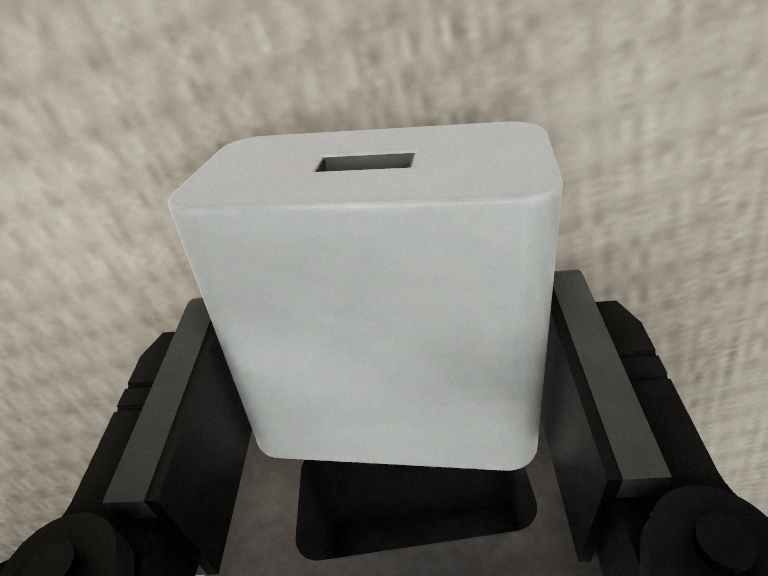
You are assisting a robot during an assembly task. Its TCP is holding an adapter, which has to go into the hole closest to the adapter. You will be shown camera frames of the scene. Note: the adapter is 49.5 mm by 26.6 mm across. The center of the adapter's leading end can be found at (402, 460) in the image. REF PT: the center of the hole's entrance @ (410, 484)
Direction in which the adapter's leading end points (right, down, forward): [0.10, 0.82, 0.57]
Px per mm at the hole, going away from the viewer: 4.0
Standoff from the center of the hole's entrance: 0.011 m
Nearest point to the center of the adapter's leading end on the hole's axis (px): (403, 452)
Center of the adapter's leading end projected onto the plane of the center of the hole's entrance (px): (409, 492)
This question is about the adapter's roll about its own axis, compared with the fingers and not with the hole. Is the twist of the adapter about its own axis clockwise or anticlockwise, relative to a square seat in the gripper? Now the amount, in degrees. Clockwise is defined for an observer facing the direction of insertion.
Clockwise, 7.0°
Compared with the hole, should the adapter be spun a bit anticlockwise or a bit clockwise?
anticlockwise
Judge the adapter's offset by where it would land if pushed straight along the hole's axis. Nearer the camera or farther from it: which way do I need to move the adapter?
Farther from it.
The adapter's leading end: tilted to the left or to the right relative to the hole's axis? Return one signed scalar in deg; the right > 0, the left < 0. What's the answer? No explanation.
-3.4
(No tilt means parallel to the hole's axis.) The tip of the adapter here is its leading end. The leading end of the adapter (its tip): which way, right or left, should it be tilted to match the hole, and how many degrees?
Right, 3.4°
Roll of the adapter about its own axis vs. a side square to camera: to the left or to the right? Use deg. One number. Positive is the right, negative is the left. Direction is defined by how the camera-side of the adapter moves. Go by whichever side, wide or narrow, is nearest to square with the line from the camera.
-12.9
